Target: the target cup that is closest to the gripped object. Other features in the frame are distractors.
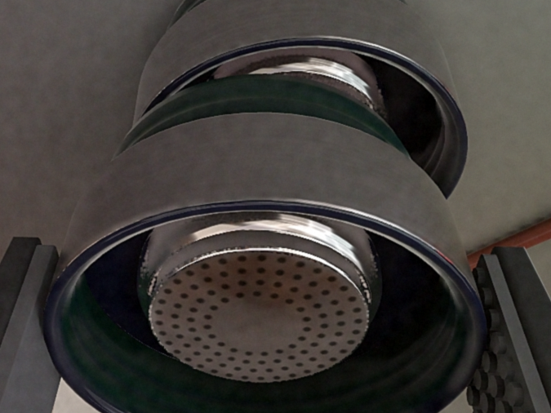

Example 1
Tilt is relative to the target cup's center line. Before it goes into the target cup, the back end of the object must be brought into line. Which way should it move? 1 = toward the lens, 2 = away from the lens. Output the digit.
2
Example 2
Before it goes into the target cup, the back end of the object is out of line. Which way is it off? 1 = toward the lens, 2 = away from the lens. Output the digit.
1
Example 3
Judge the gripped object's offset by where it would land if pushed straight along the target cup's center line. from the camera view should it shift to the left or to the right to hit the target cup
to the right
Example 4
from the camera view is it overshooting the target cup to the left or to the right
to the left
